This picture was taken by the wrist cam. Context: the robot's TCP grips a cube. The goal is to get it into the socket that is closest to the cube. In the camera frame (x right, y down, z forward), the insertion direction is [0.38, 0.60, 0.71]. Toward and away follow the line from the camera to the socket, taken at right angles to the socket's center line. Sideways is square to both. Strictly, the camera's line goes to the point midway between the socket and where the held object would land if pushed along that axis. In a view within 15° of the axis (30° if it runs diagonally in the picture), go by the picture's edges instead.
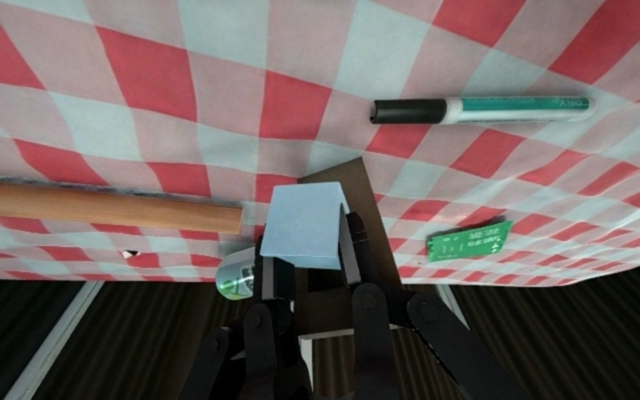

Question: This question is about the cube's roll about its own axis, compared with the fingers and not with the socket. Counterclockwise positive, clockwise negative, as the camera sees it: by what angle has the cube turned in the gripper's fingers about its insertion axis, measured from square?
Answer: -14°

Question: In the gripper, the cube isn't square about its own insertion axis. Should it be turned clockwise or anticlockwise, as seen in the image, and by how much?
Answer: anticlockwise, 14°

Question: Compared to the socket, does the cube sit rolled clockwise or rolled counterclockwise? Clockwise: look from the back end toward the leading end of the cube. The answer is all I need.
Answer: Clockwise

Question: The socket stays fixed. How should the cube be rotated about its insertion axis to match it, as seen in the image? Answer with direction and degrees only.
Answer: counterclockwise 13 degrees

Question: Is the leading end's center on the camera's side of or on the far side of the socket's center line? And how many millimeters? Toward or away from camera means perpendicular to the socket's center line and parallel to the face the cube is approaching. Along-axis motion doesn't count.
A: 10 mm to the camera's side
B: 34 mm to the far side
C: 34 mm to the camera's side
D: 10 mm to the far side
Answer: D

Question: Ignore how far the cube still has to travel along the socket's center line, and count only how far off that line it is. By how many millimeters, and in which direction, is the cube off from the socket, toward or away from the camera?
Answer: 10 mm away from the camera

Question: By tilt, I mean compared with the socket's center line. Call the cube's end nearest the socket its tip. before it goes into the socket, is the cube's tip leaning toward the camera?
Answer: no

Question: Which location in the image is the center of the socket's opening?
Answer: [336, 253]

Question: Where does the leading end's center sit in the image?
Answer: [320, 237]

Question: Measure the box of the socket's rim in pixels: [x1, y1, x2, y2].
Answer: [307, 217, 376, 293]

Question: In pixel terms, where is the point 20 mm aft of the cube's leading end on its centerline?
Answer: [310, 227]

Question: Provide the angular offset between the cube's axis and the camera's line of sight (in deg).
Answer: 22

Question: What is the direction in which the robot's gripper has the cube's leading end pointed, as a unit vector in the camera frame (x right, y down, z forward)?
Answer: [0.26, 0.44, 0.86]

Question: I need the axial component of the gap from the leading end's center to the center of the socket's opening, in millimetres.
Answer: 8

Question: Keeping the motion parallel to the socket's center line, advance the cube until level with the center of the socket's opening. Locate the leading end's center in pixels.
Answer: [325, 244]
